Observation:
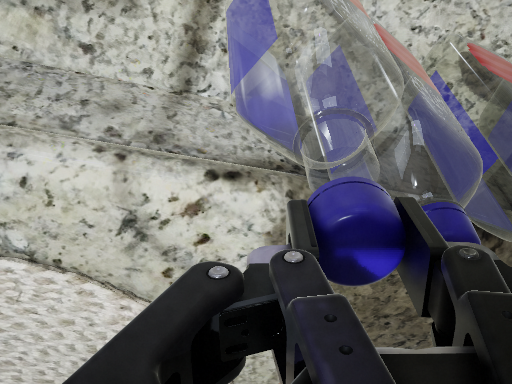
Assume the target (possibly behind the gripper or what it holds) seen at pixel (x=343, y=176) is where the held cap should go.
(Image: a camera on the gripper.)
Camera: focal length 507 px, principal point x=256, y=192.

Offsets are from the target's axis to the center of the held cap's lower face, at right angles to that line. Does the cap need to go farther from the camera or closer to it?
Closer to the camera, by 3 mm.
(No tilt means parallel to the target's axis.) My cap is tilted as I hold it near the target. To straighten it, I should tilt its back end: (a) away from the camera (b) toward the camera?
a
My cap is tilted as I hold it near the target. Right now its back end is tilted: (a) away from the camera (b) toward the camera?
b
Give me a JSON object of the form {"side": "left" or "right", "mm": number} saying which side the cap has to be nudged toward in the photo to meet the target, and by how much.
{"side": "right", "mm": 3}
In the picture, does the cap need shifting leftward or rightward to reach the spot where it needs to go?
It needs shifting rightward.
